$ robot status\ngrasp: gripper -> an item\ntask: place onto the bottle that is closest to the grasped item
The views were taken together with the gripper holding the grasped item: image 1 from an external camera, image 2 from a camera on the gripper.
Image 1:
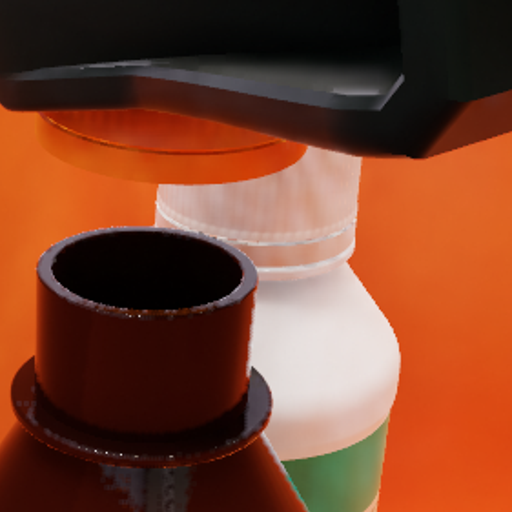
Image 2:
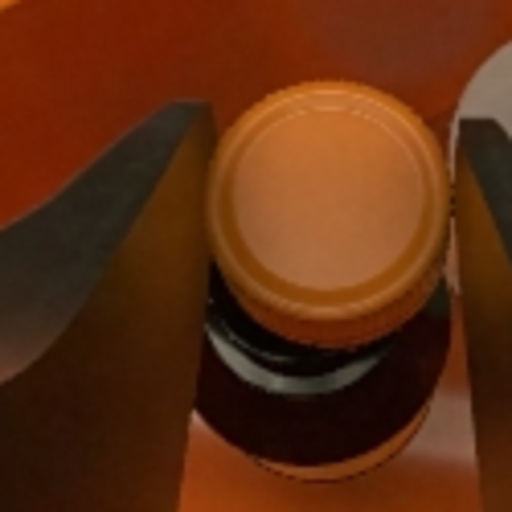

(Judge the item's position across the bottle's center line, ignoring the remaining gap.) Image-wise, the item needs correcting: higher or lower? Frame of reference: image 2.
Lower
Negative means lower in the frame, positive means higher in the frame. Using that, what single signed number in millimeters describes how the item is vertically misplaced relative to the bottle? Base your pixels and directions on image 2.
+3 mm
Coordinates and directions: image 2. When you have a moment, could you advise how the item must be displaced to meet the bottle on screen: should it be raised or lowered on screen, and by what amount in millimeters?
Lowered, 3 mm
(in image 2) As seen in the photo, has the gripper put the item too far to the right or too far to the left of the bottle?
It has put it too far to the right.
